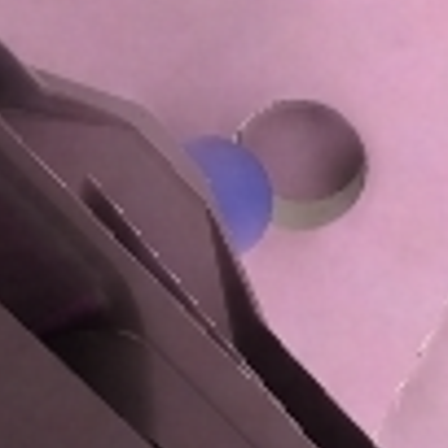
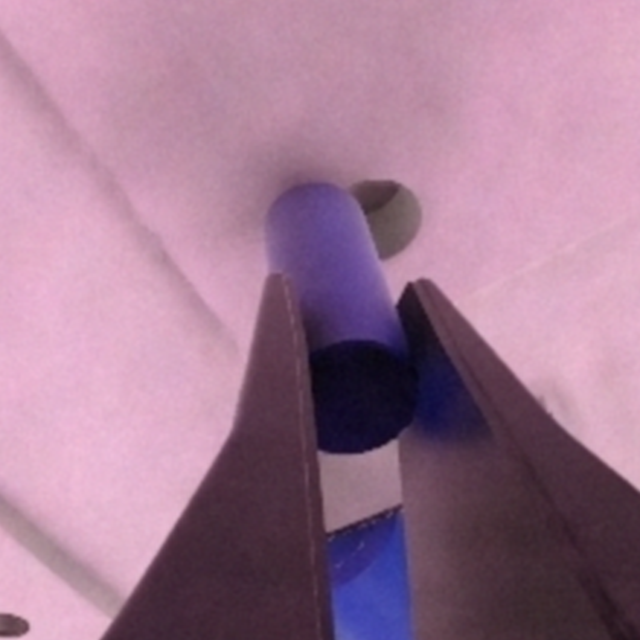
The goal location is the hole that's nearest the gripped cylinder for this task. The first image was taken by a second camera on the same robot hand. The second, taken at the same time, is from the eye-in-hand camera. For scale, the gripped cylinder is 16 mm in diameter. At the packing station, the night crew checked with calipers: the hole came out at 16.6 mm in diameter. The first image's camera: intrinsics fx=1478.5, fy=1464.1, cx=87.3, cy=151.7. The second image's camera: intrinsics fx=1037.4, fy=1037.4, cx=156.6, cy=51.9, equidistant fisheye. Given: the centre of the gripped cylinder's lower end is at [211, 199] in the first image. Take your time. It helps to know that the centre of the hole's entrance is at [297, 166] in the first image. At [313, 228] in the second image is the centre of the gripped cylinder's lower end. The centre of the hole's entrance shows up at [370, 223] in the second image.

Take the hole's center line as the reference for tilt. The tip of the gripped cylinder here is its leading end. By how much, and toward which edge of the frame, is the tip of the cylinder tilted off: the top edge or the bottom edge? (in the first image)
8.2° toward the bottom edge
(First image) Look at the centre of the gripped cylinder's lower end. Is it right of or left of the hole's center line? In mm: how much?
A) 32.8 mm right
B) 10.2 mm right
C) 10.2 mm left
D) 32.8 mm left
C
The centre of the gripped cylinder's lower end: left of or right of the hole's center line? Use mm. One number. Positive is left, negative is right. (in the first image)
10.2
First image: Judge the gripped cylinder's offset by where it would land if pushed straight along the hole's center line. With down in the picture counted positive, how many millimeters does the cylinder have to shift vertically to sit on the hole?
-3.5 mm
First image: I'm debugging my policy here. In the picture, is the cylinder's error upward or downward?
Downward
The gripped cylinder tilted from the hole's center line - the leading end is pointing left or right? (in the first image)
right
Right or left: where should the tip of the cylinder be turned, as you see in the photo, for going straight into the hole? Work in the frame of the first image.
left
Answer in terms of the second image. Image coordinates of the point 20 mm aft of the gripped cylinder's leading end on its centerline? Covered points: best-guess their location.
[327, 286]
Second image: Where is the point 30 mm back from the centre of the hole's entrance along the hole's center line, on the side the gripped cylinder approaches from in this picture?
[409, 349]
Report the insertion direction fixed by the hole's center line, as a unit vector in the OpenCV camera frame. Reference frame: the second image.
[-0.02, -0.45, 0.89]
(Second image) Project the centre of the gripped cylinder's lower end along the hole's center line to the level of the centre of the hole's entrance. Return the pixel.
[309, 210]
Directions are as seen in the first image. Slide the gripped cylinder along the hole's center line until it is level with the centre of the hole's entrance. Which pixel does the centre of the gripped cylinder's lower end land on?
[215, 189]
